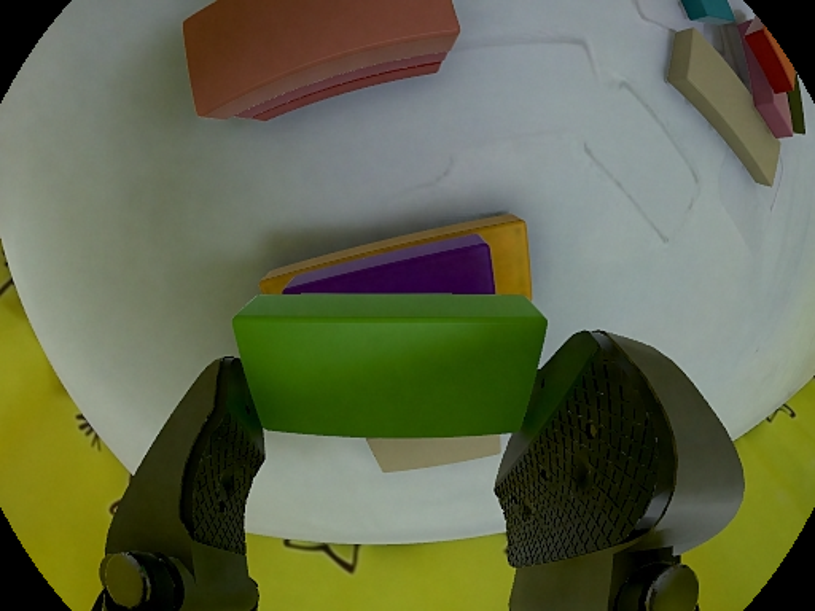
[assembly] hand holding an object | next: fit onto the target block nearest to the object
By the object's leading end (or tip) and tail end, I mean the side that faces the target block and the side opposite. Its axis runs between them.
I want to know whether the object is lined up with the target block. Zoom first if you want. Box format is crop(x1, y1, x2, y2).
crop(80, 100, 540, 560)
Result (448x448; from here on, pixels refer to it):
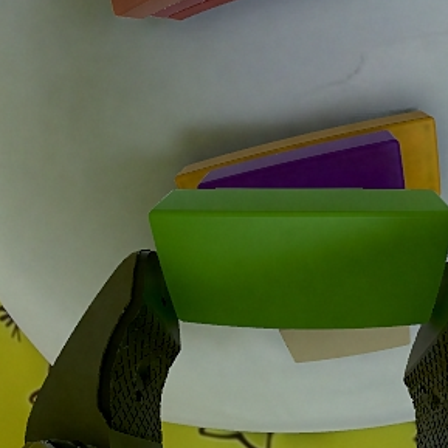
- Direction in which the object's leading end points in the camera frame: [-0.01, -0.39, 0.92]
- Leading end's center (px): [302, 246]
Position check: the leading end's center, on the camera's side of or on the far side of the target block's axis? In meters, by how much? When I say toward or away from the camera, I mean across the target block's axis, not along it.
Camera's side, 0.0005 m
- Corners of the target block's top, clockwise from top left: [193, 185], [400, 138], [411, 230], [228, 265]
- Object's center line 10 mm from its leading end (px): [300, 272]
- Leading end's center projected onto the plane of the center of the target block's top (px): [305, 207]
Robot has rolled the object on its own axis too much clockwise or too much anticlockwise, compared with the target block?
clockwise
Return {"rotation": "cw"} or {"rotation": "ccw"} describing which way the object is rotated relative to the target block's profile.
{"rotation": "cw"}
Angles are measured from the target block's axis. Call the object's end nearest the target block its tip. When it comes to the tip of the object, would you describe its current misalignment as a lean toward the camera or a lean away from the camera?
Away
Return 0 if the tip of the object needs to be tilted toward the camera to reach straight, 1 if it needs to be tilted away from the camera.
0
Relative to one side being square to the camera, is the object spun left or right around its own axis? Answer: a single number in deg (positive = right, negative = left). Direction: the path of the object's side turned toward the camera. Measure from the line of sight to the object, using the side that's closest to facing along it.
-4
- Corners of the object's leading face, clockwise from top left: [171, 187], [435, 187], [415, 291], [193, 290]
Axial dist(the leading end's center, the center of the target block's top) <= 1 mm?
No
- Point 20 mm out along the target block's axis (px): [301, 249]
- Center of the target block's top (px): [304, 209]
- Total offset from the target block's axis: 0.0005 m
